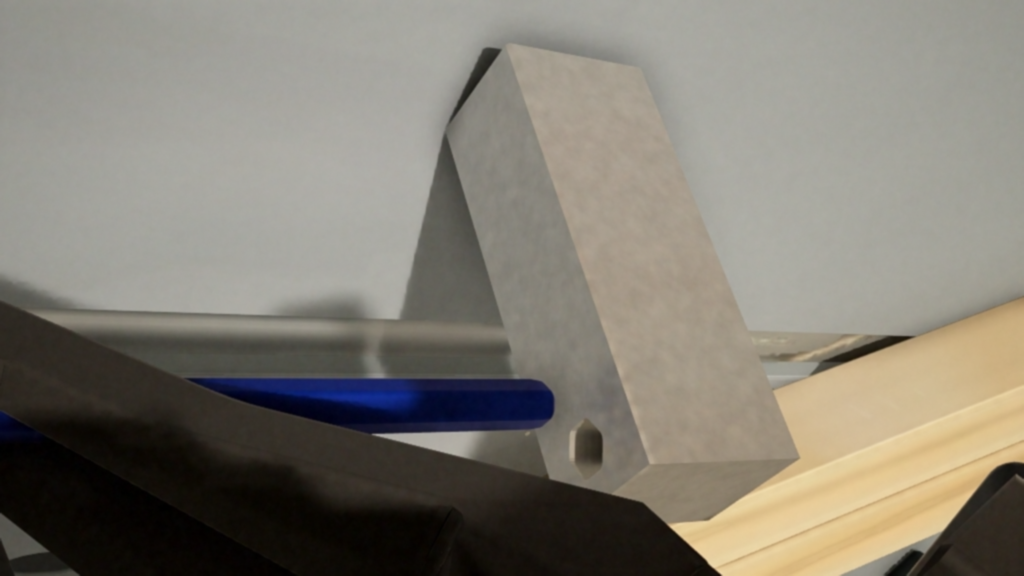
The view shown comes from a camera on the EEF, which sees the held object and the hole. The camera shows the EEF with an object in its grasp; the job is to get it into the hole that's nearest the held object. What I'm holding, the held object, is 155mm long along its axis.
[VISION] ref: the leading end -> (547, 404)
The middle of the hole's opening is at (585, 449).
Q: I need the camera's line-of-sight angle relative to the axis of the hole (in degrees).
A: 53°

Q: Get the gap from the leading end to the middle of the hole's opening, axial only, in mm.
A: 5.0 mm

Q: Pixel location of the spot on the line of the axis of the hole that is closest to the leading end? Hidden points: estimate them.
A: (554, 450)

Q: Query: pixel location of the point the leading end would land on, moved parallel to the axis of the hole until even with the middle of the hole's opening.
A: (577, 403)

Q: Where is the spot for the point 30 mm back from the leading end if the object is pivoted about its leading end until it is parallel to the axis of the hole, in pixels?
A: (339, 405)

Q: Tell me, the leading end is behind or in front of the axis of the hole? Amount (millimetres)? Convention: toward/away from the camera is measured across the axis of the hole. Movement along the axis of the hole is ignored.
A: Behind, 1.5 mm

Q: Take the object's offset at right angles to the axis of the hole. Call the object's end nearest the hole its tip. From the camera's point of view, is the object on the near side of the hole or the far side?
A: The far side.

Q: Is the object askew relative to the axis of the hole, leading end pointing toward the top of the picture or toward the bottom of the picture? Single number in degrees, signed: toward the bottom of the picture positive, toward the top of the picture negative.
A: 0

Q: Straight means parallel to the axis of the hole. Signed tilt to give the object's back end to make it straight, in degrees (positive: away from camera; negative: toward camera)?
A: +2°
